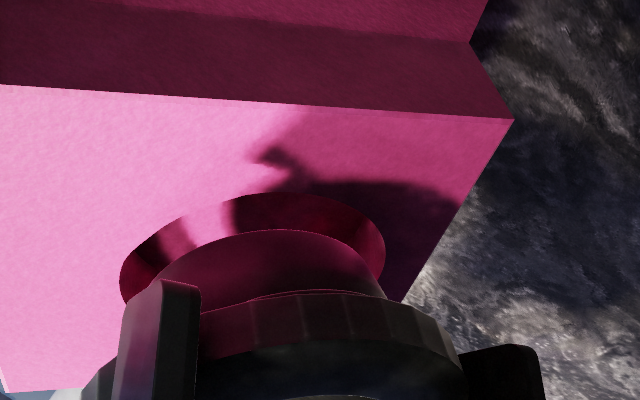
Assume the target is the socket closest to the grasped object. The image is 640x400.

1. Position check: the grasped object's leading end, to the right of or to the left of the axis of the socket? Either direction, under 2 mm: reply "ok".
ok
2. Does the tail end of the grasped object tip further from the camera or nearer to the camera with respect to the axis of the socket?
nearer
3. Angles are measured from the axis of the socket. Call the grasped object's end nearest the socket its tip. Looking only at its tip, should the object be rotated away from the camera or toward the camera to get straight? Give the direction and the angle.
Toward the camera, 3°
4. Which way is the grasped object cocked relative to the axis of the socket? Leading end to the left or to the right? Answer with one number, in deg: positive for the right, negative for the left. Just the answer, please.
-1
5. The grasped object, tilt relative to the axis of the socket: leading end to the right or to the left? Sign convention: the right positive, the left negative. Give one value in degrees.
-1
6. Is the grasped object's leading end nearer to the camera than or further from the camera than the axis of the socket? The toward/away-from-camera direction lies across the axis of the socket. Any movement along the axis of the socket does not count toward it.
further
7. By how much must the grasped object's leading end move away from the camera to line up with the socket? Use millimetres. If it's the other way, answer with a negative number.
-3.1
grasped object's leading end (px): [259, 304]
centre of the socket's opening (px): [257, 279]
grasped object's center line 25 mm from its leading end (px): [272, 387]
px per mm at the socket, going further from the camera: 1.9
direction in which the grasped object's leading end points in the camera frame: [-0.20, -0.71, 0.67]
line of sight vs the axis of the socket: 57 degrees
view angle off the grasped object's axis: 57 degrees
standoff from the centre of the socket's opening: 6.1 mm
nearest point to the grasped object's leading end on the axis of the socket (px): [260, 298]
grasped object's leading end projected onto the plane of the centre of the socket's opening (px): [257, 285]
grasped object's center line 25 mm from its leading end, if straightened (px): [271, 389]
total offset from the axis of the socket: 3.1 mm
